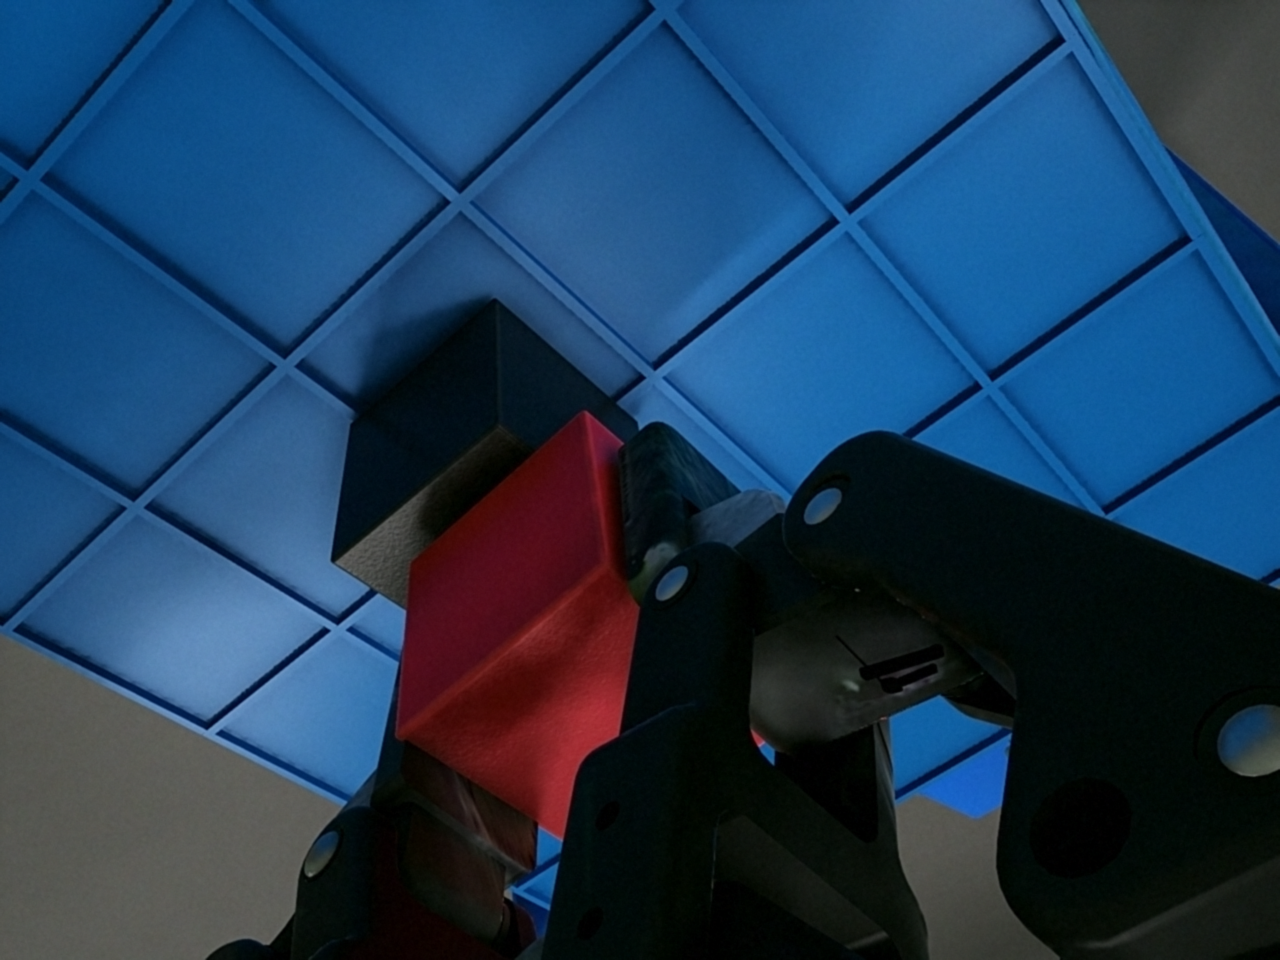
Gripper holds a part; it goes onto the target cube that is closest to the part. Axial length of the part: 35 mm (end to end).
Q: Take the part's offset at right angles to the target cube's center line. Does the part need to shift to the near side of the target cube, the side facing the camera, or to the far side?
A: far
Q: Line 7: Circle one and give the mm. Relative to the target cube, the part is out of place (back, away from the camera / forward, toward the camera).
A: Forward, toward the camera, 3 mm
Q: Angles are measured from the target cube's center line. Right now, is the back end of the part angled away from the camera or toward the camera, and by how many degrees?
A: Toward the camera, 6 degrees
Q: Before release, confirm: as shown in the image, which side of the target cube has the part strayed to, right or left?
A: Right
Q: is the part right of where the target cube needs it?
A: yes
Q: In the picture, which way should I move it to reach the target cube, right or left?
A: left
